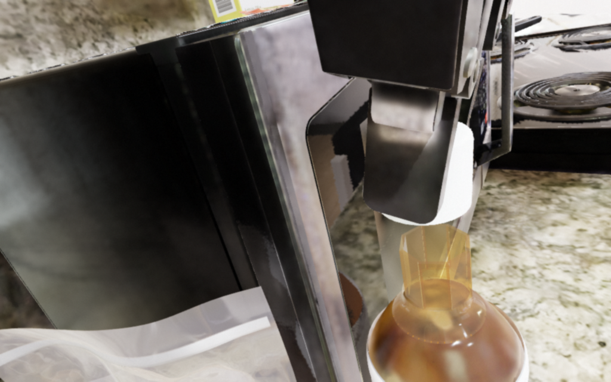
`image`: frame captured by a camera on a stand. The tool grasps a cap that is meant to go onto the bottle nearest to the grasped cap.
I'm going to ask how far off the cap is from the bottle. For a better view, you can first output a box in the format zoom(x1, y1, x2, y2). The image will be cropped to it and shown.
zoom(350, 140, 500, 290)
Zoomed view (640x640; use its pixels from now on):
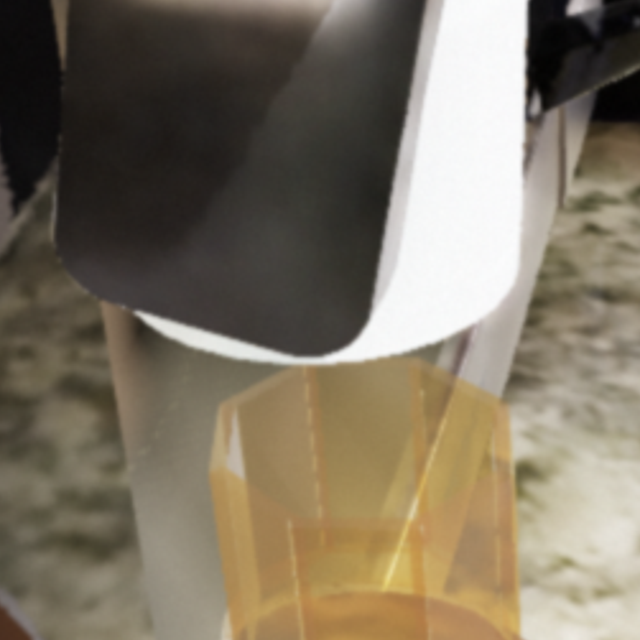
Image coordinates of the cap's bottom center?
[309, 260]
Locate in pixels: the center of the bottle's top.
[357, 437]
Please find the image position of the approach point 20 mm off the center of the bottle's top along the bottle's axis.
[339, 234]
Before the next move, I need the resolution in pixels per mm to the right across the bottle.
12.3
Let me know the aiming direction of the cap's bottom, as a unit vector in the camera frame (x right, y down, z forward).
[0.21, 0.87, 0.44]
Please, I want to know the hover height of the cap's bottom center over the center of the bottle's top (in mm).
18.6 mm
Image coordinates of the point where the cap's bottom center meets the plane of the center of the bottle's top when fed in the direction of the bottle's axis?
[328, 447]
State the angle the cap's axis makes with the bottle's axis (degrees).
1°
